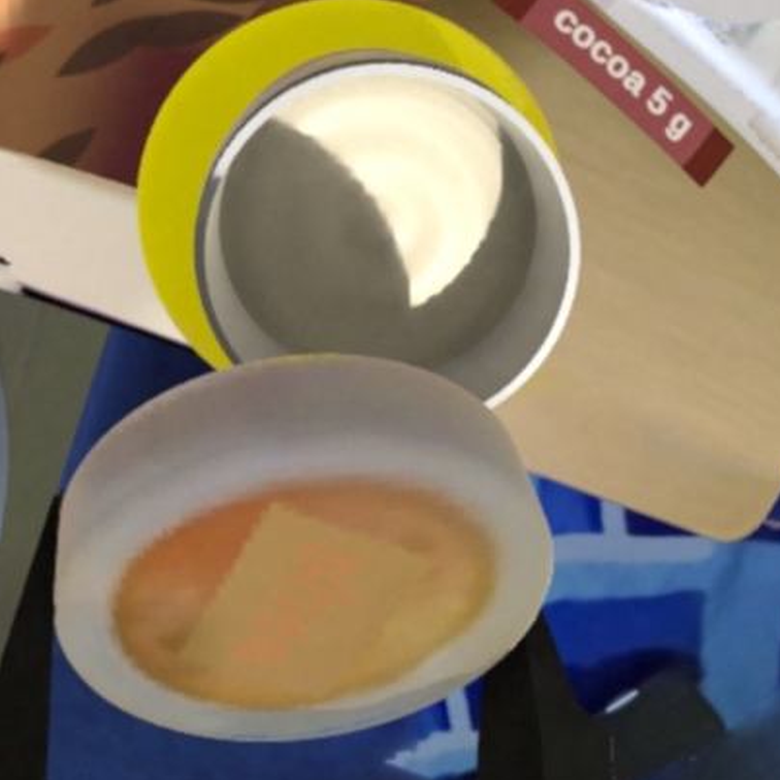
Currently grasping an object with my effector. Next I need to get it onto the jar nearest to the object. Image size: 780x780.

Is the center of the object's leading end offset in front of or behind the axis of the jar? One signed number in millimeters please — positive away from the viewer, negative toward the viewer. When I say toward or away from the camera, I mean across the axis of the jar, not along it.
33.3
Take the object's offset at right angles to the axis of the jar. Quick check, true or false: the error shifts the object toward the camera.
False
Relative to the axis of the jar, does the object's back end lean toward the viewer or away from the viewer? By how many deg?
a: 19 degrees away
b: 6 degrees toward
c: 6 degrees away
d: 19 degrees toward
a
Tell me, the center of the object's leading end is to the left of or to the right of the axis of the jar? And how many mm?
17.7 mm left
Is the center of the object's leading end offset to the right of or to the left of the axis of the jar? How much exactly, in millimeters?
17.7 mm left
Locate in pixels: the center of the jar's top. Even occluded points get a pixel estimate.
[390, 261]
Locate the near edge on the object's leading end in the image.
[280, 354]
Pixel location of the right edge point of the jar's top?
[581, 247]
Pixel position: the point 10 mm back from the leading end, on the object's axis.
[305, 592]
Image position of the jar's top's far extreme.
[401, 439]
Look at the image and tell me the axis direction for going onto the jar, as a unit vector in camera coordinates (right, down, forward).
[0.10, -0.41, 0.91]
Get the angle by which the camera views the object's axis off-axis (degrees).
50
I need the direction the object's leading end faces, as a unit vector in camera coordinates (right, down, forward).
[-0.07, -0.67, 0.74]
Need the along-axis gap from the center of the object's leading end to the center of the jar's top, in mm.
25.4
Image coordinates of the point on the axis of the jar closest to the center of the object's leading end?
[406, 309]
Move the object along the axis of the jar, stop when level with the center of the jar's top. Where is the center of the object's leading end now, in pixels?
[299, 459]
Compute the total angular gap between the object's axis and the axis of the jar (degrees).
20
